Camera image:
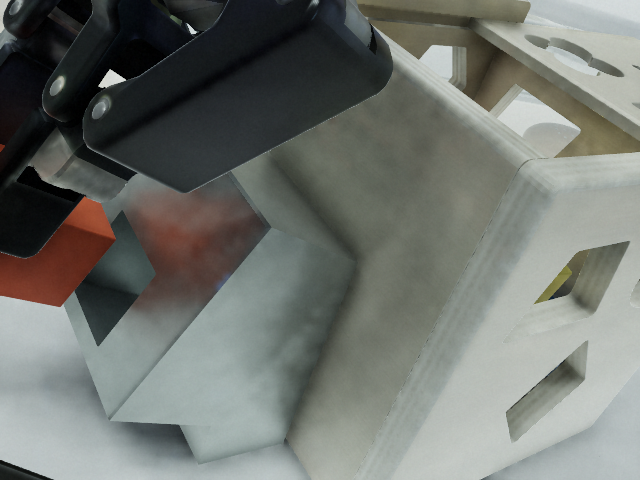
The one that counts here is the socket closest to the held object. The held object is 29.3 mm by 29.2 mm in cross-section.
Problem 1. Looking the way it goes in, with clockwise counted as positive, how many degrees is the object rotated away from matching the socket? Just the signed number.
+3

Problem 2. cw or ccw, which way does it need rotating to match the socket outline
ccw

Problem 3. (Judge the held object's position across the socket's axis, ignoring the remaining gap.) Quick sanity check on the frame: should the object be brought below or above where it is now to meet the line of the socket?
Below

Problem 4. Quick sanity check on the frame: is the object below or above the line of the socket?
Above

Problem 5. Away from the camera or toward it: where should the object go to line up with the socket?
Toward it

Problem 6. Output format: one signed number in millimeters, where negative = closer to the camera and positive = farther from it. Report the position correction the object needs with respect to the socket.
-10
